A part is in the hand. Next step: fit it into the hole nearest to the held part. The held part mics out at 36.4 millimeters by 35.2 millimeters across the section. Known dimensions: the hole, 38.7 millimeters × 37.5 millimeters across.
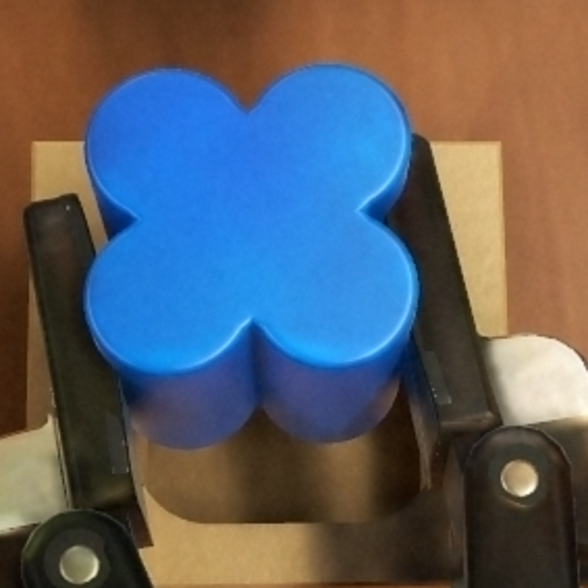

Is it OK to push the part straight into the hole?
No. Shift the part 3.9 mm to the right and 7.6 mm toward the bottom of the picture. Then slide it straight in.

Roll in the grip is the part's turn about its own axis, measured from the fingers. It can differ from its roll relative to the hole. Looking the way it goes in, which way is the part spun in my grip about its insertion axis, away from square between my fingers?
Clockwise

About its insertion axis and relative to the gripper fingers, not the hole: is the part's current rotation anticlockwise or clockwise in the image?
clockwise

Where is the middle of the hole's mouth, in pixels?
(286, 379)

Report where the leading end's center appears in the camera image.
(256, 314)

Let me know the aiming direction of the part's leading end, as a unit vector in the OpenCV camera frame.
[-0.05, 0.24, 0.97]

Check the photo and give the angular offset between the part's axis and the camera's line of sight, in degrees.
16°

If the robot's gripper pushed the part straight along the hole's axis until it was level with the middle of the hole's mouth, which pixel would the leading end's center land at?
(256, 322)

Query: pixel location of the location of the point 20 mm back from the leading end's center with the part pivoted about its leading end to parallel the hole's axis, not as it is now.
(254, 272)
